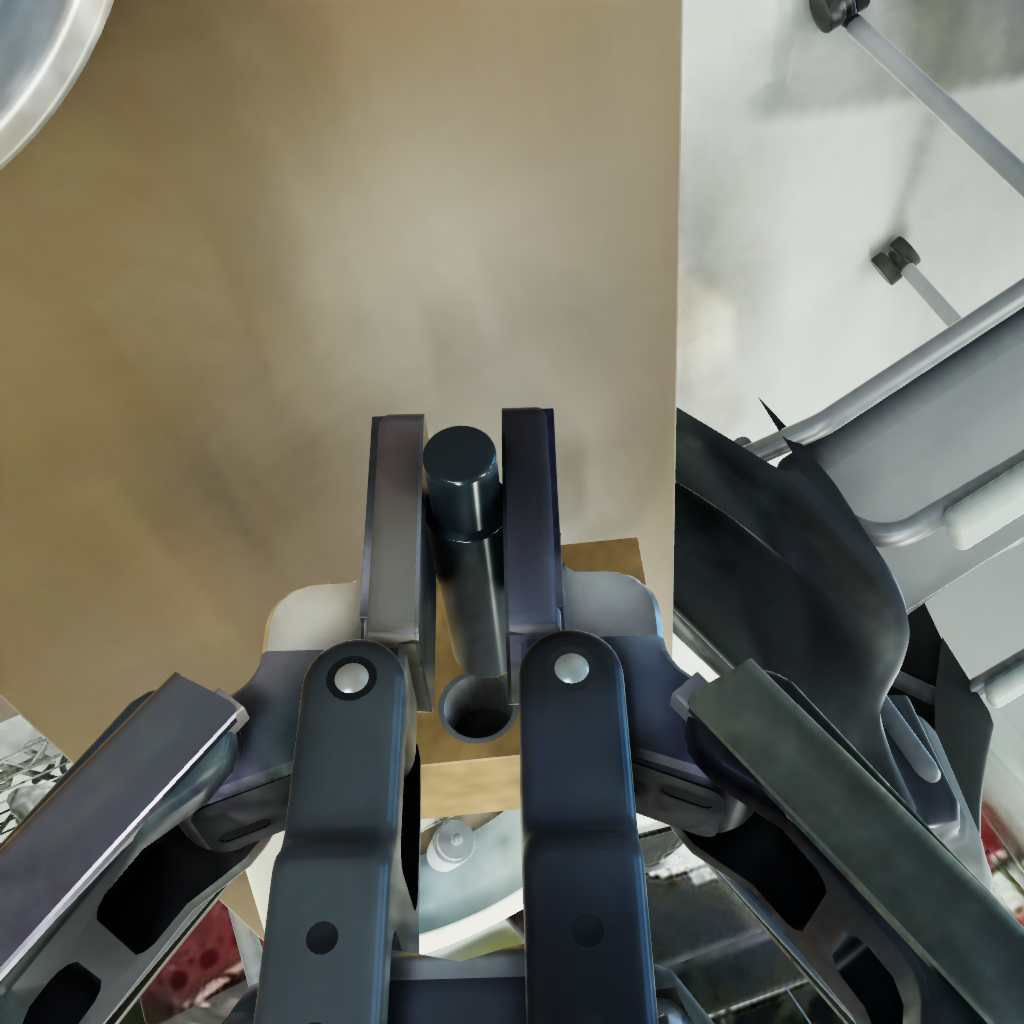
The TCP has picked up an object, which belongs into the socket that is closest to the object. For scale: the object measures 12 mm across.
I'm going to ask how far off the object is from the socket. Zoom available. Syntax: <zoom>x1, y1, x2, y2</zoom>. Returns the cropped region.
<zoom>290, 430, 740, 880</zoom>
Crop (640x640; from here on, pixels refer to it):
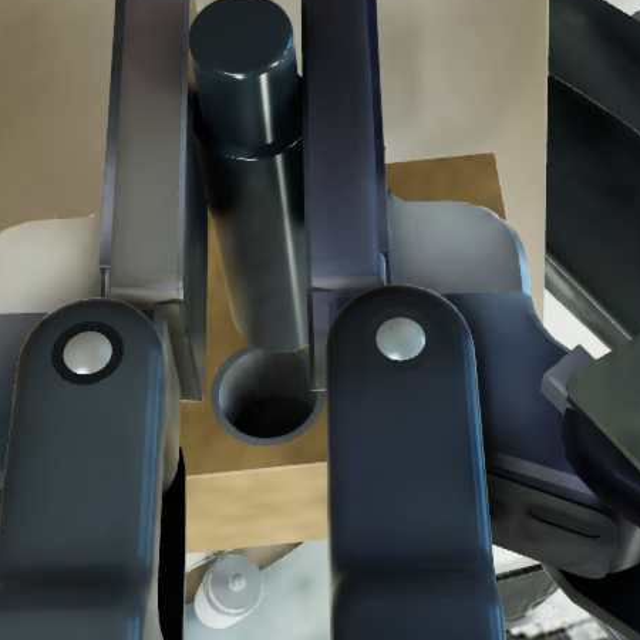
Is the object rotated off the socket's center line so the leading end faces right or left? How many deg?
0°
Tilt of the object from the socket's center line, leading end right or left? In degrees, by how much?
0°
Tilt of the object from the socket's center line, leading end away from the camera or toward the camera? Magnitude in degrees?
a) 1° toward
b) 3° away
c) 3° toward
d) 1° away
b
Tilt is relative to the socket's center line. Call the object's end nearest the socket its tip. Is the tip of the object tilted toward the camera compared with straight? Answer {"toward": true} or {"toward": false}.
{"toward": false}
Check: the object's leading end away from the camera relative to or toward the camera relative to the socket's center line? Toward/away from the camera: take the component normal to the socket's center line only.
Toward
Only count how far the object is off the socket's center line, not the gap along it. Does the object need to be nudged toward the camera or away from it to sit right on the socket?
Away from it
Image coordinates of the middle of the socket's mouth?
(268, 392)
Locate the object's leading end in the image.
(282, 307)
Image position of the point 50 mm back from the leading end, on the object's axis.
(244, 61)
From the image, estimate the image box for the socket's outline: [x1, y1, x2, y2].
[219, 348, 317, 438]
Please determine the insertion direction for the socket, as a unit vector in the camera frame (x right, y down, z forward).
[0.06, 0.60, 0.80]
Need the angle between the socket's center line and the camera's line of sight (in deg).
28°
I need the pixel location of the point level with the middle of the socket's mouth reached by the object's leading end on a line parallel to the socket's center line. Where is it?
(299, 422)
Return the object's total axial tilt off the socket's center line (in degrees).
3°
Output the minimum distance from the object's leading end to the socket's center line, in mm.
6 mm
